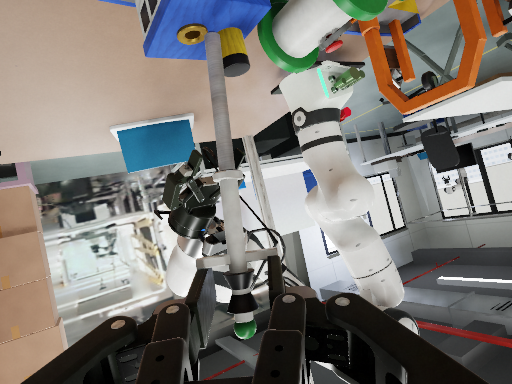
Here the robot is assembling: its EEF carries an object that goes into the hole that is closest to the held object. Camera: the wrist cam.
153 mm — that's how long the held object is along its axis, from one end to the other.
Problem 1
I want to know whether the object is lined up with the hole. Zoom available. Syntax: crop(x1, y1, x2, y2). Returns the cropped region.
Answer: crop(150, 0, 260, 110)
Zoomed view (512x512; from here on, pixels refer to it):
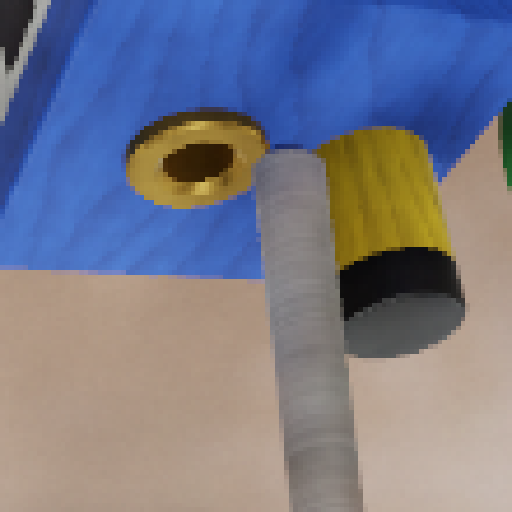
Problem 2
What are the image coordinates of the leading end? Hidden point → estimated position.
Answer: (286,154)
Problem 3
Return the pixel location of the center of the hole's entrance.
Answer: (200,169)
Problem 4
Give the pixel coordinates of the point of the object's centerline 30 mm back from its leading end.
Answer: (317,419)
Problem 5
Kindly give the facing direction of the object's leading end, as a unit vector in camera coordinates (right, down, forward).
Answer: [-0.12, -0.99, 0.06]
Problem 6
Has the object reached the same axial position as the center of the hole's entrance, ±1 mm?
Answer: No
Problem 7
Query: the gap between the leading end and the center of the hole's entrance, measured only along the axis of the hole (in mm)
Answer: 5.9 mm
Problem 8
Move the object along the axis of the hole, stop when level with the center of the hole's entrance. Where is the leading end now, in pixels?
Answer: (274,103)
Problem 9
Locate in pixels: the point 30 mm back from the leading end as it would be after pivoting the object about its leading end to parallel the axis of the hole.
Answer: (350,414)
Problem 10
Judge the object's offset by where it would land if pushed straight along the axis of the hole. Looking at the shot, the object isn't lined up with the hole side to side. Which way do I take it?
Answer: Left
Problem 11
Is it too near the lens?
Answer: Yes
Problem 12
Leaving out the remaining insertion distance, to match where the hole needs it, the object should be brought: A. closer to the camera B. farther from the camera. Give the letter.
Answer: B
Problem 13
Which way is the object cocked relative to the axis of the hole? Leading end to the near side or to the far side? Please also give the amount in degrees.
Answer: 0 degrees
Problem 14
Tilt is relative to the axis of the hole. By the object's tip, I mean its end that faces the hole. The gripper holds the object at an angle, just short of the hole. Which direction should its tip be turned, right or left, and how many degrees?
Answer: Left, 7 degrees
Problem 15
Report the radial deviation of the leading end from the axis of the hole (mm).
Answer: 13.8 mm
